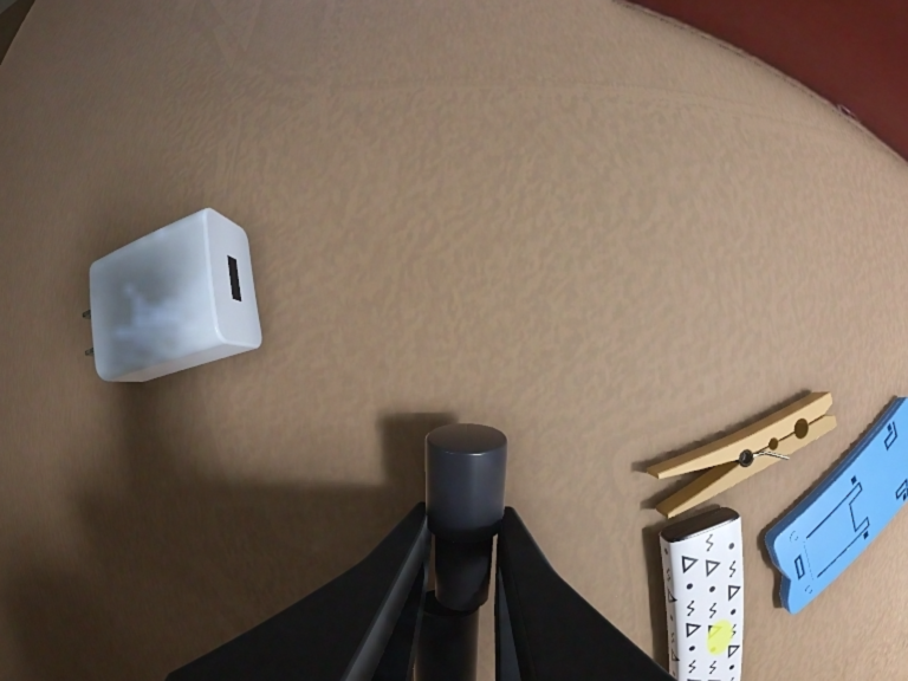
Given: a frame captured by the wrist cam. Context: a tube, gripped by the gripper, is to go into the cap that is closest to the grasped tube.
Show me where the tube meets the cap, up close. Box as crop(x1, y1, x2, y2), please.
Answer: crop(310, 341, 650, 681)
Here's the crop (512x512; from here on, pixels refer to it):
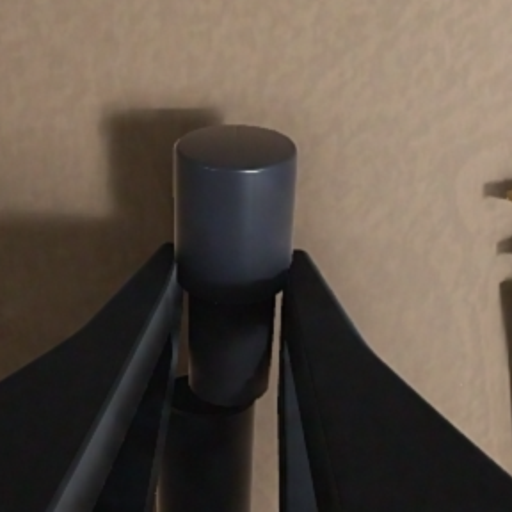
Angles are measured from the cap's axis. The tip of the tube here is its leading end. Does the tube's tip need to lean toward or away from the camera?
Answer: It needs to lean toward the camera.
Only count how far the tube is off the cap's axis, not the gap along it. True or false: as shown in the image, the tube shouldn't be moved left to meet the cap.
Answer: False
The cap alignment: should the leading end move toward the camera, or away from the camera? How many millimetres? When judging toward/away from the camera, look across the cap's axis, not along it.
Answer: 3 mm away
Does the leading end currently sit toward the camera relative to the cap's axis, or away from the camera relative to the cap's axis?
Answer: toward
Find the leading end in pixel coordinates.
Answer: (229, 379)
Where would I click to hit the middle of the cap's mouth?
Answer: (205, 393)
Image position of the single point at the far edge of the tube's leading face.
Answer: (229, 355)
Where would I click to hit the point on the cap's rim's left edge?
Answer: (160, 391)
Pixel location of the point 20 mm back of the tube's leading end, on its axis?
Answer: (232, 284)
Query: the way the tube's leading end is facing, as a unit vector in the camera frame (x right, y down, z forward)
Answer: [-0.02, 0.99, 0.15]
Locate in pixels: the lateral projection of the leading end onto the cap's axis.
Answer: (205, 372)
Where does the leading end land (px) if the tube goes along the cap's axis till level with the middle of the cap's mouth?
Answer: (228, 401)
